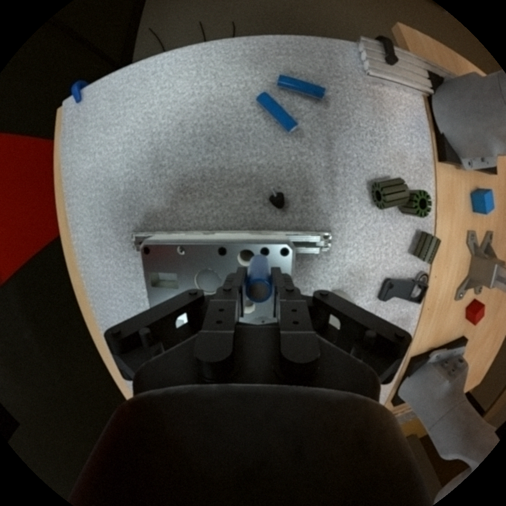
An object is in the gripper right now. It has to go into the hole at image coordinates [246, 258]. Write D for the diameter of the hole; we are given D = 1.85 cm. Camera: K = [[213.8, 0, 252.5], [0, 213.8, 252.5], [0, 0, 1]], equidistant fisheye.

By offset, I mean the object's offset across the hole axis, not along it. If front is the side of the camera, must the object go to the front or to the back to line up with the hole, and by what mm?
To the back, 4.1 mm.
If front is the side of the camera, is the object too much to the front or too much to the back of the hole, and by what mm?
Too much to the front, 4.1 mm.
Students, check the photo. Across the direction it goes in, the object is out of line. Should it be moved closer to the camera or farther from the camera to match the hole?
Farther
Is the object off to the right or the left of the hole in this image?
The right
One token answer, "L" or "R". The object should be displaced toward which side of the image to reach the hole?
L
